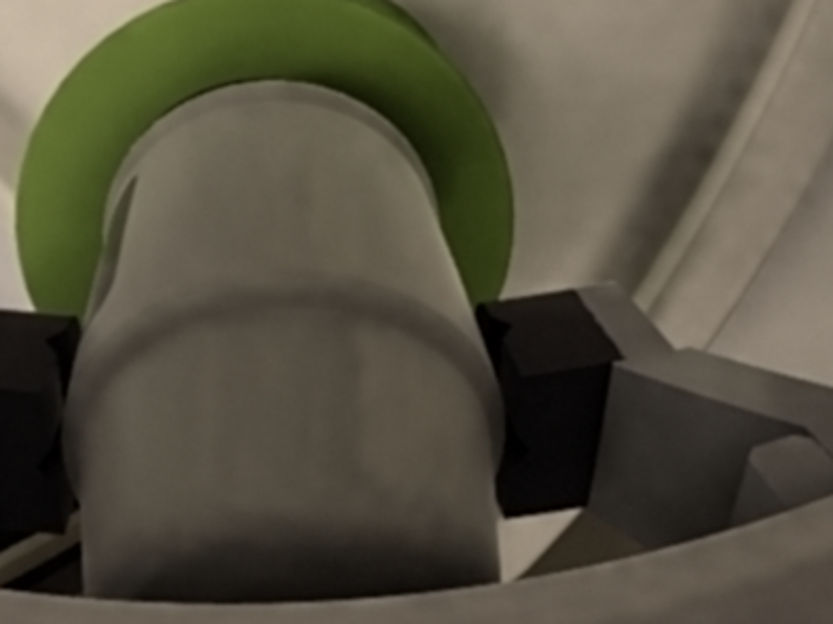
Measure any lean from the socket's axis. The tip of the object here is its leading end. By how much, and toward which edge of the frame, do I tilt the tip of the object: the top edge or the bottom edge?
12° toward the bottom edge
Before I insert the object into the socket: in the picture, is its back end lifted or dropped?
Dropped
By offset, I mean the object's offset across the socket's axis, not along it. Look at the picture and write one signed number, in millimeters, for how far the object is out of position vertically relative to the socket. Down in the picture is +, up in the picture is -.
-1.4 mm
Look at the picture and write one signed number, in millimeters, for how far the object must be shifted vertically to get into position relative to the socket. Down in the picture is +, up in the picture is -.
+1.4 mm
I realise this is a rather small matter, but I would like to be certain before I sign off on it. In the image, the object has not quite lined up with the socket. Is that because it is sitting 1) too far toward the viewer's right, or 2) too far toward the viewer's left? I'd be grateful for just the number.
1
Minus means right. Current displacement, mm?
-0.8 mm
